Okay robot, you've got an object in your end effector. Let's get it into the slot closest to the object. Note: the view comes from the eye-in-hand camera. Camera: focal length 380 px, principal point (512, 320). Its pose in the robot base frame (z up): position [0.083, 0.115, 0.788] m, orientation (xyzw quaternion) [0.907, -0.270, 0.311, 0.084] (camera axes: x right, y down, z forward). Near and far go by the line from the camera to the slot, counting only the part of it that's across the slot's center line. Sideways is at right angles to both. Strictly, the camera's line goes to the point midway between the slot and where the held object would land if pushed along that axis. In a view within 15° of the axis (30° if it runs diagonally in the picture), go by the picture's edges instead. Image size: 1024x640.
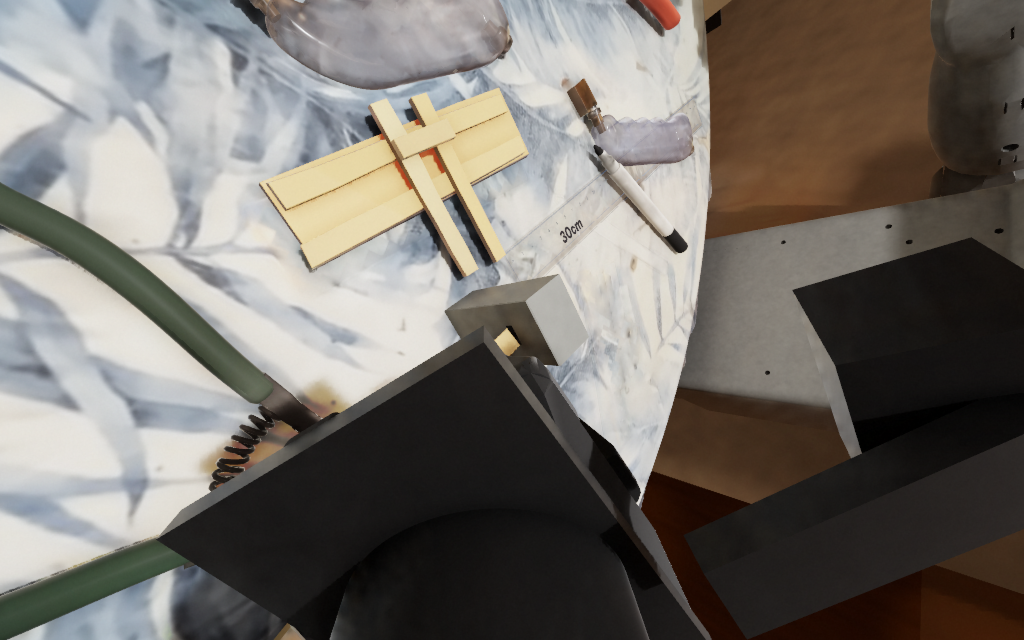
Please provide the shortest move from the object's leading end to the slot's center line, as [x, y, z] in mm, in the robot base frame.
[0.0, 0.3, -0.3]
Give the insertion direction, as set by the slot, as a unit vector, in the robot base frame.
[1.00, 0.00, 0.00]
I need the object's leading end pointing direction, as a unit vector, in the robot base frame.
[0.99, 0.11, 0.10]
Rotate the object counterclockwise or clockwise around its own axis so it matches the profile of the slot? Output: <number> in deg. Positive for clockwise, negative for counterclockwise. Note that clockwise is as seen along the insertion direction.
20.1
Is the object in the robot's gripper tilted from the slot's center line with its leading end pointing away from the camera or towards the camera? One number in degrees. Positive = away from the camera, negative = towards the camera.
-7.9
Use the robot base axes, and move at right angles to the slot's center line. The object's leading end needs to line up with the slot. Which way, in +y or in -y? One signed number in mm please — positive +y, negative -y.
0.3
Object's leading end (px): (513, 336)
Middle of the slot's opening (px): (513, 335)
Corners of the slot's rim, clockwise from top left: (505, 325), (511, 325), (522, 345), (516, 345)
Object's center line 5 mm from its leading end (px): (506, 343)
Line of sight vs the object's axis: 68.1°
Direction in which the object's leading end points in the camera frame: [0.67, -0.63, 0.40]
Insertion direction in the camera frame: [0.66, -0.54, 0.52]
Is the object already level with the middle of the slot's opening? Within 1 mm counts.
Yes
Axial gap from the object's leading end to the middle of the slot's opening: 0.8 mm
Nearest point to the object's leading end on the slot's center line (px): (512, 336)
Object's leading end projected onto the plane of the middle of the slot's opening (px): (514, 335)
